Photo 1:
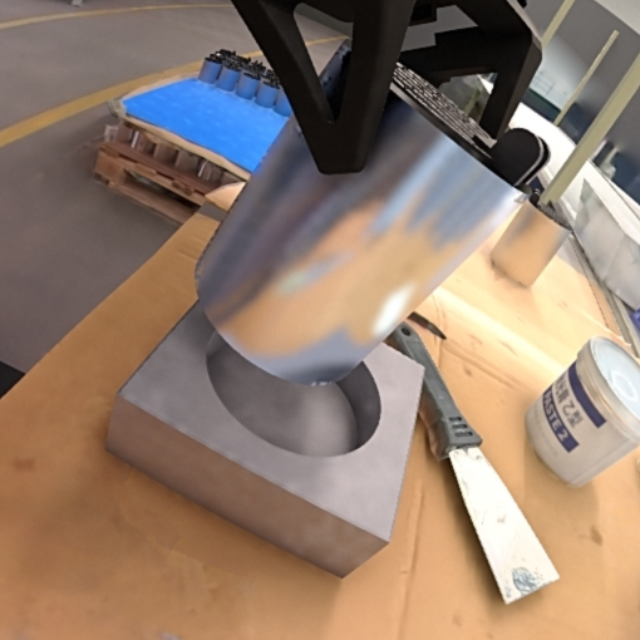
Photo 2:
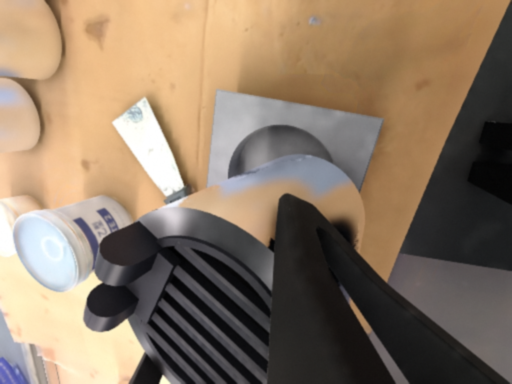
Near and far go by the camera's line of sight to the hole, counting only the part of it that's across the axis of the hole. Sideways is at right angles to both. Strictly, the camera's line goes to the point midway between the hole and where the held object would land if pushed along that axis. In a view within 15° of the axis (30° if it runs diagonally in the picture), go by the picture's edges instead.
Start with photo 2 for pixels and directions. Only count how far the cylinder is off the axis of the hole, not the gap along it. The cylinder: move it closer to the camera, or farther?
Closer
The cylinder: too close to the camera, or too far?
Too far
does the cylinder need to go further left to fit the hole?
yes
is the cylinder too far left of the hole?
no
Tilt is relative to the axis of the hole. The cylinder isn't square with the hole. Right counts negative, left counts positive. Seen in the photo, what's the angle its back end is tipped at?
9°
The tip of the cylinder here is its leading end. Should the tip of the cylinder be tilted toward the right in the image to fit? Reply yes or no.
no
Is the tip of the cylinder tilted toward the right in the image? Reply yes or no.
yes
